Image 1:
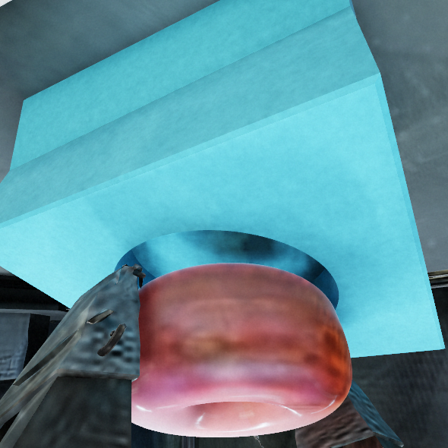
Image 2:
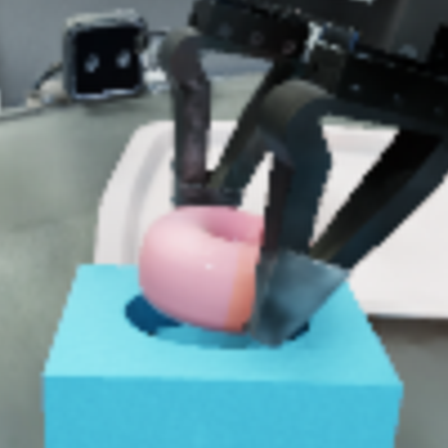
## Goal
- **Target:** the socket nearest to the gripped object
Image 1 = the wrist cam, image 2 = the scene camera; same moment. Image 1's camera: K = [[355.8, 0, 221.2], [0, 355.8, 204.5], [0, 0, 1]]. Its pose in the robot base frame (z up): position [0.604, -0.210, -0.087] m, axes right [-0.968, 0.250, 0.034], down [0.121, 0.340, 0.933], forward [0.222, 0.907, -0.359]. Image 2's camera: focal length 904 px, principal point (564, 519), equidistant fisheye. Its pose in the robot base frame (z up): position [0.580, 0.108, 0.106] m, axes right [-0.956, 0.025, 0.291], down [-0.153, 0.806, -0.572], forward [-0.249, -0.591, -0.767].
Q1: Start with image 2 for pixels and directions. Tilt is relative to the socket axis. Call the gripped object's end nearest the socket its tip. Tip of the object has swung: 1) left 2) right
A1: 1

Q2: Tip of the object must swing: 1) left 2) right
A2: 2

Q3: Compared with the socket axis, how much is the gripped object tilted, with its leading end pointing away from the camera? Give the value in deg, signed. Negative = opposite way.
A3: 3

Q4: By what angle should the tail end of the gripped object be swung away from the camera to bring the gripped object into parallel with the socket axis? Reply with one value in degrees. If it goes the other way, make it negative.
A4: 3
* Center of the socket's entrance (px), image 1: (223, 299)
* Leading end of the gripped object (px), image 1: (225, 309)
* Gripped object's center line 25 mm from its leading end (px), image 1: (229, 411)
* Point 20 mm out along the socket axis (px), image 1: (216, 374)
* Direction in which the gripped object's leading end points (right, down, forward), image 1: [-0.02, -0.74, 0.68]
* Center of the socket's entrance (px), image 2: (217, 313)
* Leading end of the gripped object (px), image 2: (220, 304)
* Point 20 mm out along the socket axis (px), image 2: (223, 254)
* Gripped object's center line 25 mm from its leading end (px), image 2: (236, 232)
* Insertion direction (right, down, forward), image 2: [-0.24, 0.84, 0.48]
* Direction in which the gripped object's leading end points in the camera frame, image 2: [-0.34, 0.81, 0.48]
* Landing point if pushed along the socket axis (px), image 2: (220, 313)
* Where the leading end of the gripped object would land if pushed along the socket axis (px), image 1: (226, 300)
